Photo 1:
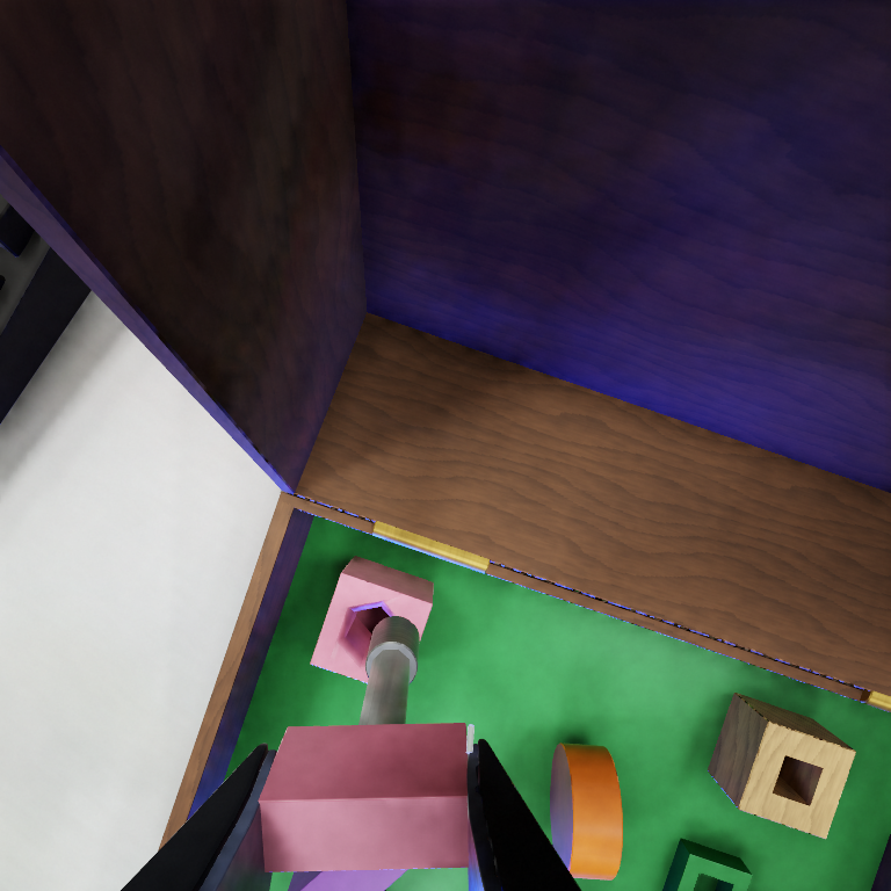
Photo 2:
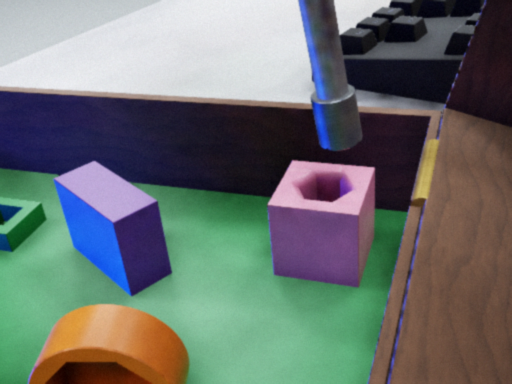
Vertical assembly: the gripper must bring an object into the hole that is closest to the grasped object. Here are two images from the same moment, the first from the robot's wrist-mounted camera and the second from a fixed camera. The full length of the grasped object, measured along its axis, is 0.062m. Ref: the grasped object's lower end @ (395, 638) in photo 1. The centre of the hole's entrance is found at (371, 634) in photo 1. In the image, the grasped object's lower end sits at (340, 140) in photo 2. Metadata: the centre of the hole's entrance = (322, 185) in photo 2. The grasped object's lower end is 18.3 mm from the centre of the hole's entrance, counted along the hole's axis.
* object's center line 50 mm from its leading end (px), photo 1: (374, 778)
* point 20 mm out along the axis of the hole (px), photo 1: (361, 660)
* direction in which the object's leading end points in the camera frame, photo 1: [-0.01, -0.14, 0.99]
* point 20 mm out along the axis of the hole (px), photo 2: (320, 123)
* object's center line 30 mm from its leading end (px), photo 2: (321, 31)
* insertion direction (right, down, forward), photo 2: [0.09, 0.85, 0.53]
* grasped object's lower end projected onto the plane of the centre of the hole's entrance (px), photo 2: (342, 198)
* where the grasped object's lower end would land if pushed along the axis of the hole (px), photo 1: (400, 616)

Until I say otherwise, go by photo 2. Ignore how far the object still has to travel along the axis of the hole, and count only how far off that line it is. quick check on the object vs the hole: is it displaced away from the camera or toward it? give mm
toward the camera, 7 mm

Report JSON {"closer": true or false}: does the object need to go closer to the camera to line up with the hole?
{"closer": false}

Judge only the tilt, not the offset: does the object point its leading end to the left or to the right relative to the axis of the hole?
right

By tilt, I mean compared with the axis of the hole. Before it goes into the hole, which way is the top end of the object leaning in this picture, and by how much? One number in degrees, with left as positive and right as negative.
8°

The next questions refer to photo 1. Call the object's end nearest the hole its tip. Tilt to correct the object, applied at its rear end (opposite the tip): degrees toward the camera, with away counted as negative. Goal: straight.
8°

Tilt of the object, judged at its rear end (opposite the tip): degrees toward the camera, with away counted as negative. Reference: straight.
-8°
